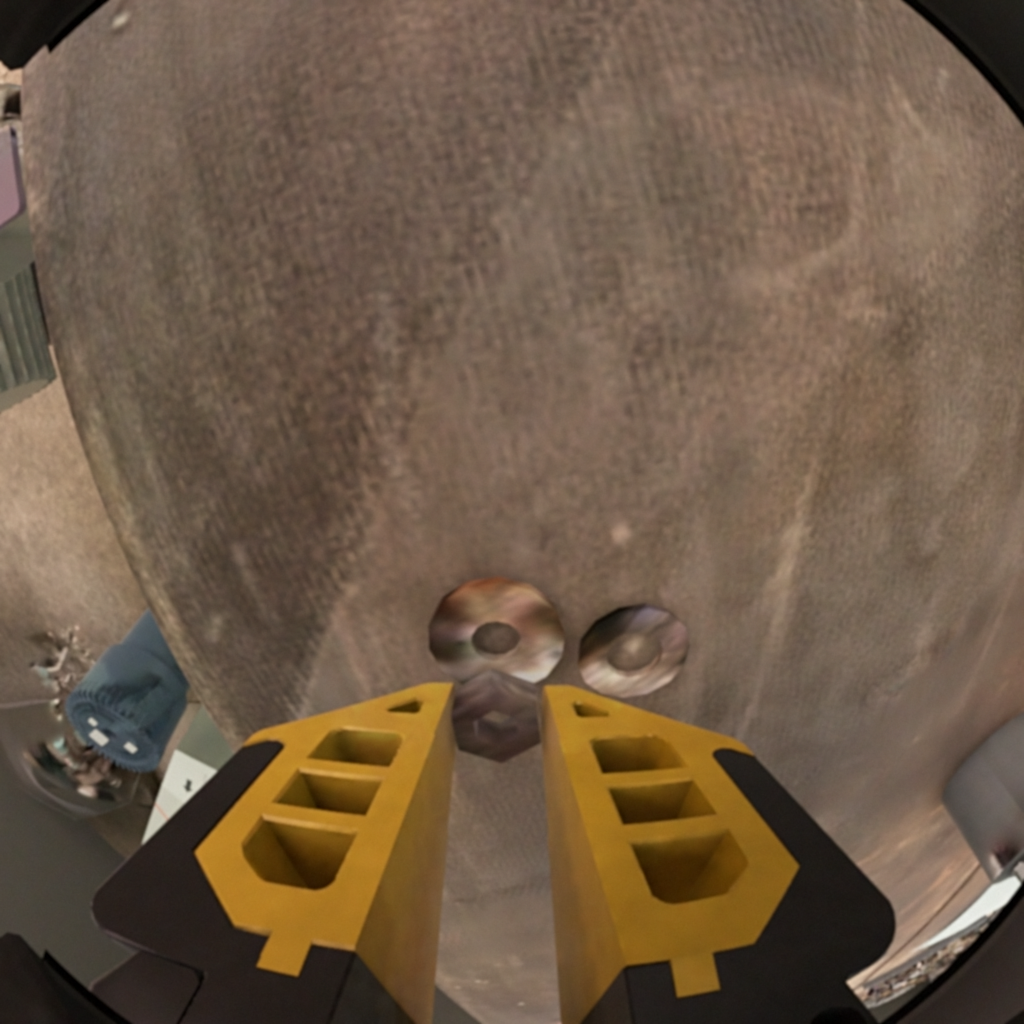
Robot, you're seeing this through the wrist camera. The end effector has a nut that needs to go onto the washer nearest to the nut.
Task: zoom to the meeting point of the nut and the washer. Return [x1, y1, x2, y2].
[360, 520, 610, 770]
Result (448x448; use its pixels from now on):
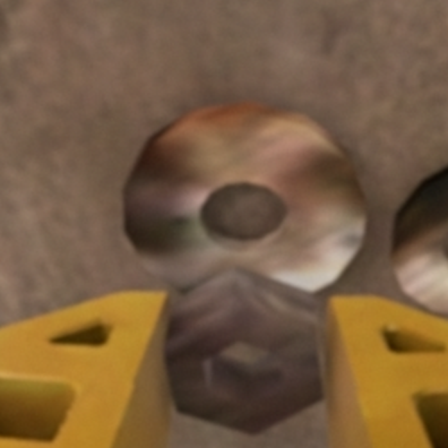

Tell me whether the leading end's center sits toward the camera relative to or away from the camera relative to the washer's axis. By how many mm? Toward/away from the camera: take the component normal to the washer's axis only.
away, 0.4 mm

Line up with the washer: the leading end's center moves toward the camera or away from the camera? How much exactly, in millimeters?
toward, 0.4 mm

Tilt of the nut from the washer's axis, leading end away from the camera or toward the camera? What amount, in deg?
away, 5 deg
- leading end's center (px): (245, 332)
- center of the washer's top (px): (244, 218)
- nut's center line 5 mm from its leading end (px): (244, 363)
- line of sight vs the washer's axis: 37 deg
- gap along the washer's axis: 19.6 mm
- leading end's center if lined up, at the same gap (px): (244, 329)
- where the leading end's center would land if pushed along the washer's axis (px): (244, 220)
